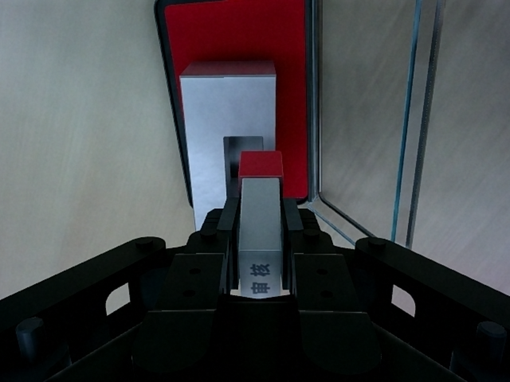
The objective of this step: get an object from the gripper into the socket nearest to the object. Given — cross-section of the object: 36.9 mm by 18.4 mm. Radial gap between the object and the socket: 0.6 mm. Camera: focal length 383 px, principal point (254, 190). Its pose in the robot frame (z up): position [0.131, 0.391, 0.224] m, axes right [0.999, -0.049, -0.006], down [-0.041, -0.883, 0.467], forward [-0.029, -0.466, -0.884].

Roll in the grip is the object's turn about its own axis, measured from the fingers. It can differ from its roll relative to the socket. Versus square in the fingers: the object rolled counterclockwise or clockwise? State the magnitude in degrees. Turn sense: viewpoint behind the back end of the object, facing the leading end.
0°

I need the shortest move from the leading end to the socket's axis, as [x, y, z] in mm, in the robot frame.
[-8.5, 0.8, 0.0]

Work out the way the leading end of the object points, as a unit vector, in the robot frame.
[0.02, 0.10, -0.99]

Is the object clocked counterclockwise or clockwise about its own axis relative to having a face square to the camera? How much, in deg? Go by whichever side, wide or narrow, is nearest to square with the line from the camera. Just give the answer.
1° counterclockwise

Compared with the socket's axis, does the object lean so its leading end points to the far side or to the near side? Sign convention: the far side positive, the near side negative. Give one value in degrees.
-6

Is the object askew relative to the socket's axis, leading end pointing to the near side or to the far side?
Near side

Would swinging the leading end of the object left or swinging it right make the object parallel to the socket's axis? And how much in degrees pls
1° left

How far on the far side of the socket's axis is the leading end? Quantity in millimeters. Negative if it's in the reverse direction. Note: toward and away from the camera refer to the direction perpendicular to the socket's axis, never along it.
0.1

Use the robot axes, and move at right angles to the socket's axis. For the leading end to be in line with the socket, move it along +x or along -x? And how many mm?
8.5 mm -x
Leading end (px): (261, 185)
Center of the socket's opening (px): (244, 171)
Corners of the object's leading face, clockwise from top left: (240, 150), (281, 150), (279, 215), (243, 215)
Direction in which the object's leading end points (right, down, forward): [0.02, -0.55, 0.83]
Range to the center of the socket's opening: 19.5 cm
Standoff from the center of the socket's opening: 14.2 mm
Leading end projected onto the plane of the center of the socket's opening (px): (261, 172)
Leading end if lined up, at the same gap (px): (243, 184)
